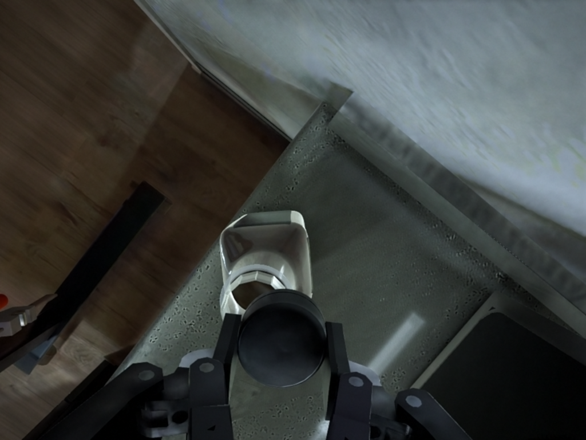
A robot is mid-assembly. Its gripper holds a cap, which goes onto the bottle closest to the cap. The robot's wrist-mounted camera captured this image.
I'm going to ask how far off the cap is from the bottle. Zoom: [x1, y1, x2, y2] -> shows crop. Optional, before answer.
[140, 220, 360, 440]
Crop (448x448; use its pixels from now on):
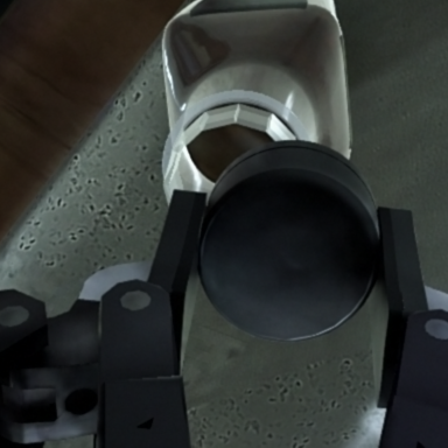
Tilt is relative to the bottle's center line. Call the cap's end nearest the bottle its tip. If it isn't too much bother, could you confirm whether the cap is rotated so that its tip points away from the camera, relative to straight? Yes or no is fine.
No
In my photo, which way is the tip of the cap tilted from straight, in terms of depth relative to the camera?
Toward the camera
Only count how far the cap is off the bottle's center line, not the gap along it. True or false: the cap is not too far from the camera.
False
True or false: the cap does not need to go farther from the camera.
True
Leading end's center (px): [291, 221]
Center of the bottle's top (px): [233, 186]
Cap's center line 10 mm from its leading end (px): [290, 242]
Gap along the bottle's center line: 14.9 mm
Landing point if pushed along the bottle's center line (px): [292, 199]
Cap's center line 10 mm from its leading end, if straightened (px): [290, 238]
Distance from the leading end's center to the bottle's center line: 14.4 mm
